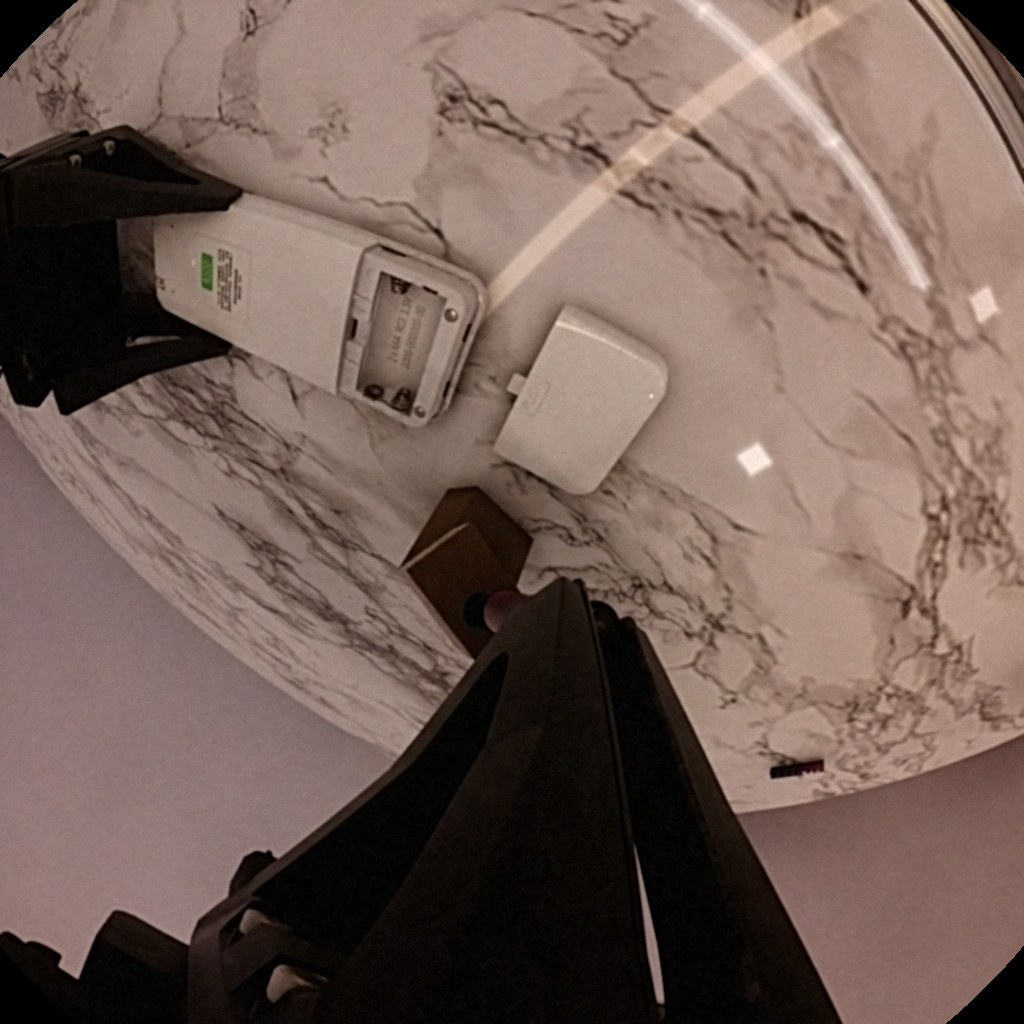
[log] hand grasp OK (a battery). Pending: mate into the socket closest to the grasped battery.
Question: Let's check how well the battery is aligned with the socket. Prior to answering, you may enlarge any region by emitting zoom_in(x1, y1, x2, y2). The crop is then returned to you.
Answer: zoom_in(420, 540, 570, 690)
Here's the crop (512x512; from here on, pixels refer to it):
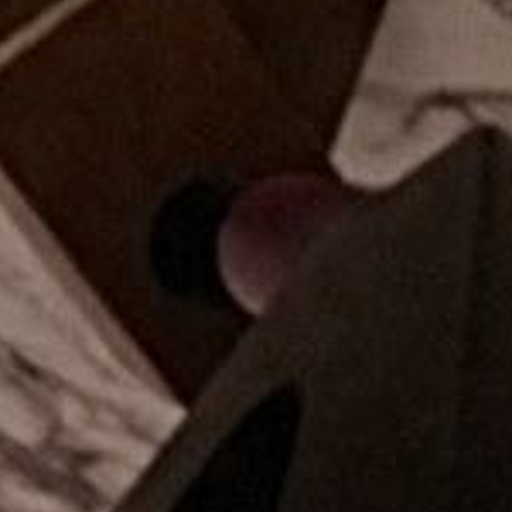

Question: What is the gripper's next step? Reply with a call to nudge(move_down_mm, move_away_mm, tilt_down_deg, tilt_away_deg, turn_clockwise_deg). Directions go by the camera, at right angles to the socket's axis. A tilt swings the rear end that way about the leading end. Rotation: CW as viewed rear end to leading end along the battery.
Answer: nudge(1.1, 3.4, 0, -1, 0)

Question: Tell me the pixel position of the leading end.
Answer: x=283, y=247

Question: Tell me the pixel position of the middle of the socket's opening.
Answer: x=215, y=243

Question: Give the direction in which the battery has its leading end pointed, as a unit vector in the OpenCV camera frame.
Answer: [-0.35, 0.12, 0.93]

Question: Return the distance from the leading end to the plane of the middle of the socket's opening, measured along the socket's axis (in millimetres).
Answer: 27.3 mm

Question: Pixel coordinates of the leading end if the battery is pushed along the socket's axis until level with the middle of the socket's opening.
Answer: x=182, y=222
